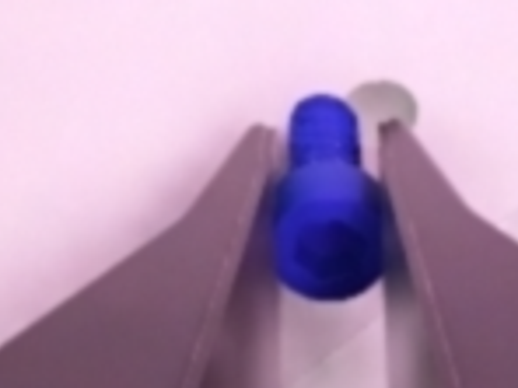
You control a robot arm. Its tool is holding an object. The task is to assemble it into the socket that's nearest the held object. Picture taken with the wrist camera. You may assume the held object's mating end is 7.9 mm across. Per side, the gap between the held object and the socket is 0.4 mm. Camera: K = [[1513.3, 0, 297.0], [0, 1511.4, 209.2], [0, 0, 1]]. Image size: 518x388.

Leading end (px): [323, 124]
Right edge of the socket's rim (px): [417, 110]
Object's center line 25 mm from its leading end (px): [329, 236]
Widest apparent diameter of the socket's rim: 77 px
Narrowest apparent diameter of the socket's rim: 63 px
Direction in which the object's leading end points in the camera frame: [-0.01, -0.50, 0.87]
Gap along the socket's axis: 1.3 mm
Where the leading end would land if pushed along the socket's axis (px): [322, 118]
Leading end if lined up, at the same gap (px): [379, 120]
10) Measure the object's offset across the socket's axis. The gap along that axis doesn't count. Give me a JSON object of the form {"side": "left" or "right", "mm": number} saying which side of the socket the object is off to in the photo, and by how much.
{"side": "left", "mm": 6.4}
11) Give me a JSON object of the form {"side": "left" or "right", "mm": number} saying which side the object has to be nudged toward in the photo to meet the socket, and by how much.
{"side": "right", "mm": 6.4}
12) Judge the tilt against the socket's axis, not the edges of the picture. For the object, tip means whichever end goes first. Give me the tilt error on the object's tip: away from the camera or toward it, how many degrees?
Away from the camera, 7.9°
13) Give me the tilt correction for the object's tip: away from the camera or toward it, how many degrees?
Toward the camera, 7.9°
